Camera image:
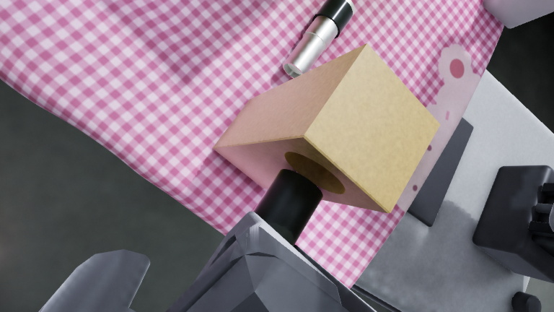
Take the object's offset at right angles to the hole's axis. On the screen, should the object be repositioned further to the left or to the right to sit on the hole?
It should be repositioned further to the right.
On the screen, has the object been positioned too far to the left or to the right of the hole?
It has been positioned too far to the left.
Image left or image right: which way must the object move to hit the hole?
Image right
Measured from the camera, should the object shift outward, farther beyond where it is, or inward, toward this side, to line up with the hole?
Inward
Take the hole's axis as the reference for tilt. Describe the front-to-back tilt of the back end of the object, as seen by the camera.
Leaning toward the camera
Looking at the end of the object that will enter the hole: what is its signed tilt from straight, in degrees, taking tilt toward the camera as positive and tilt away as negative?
-5°
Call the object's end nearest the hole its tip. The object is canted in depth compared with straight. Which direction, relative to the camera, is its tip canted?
Away from the camera
